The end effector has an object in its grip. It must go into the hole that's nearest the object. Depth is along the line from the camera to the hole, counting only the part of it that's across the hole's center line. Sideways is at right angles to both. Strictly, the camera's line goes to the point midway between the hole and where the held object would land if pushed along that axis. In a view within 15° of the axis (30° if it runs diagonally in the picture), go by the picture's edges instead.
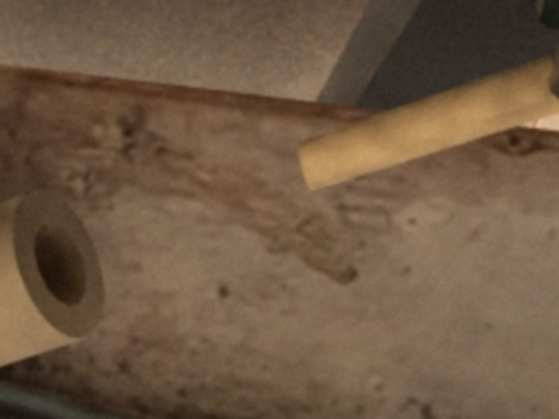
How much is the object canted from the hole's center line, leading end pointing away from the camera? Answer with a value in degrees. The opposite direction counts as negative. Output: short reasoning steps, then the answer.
If it were straight, the object would be seen about 74° from end-on
It's seen about 81° from end-on
Its tail end leans 81 - 74 = 7° further from the camera, so its leading end points nearer to the camera
Answer: -7
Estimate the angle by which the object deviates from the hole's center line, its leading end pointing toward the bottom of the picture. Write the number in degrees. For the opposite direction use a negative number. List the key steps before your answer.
Leading end at [305, 166]
10 mm back along its center line: [425, 127]
If it were straight, that would be at [422, 120]
The difference has a component of 7.4 px toward the bottom of the picture
At about 11.95 px/mm, that's 7.4 / 11.95 = 0.6 mm
Its tail end leans asin(0.6 / 10) = 3° that way, so its leading end points toward the top of the picture
Answer: -3
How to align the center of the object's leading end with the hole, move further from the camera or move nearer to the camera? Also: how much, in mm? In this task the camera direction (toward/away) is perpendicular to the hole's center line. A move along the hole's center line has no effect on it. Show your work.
Leading end at [305, 166], hole at [61, 264]
Gap along the axis ≈ 27.5 mm
Pushed straight in, it lands at [61, 263]
Its miss has a component of 0.1 px further from the camera
Scale that way ≈ 4.7 px/mm
Offset = 0.1 / 4.7 = 0.0 mm
Answer: 0.0 mm
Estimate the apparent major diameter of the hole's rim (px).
86 px
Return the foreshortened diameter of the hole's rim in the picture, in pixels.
45 px
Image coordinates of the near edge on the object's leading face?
[301, 168]
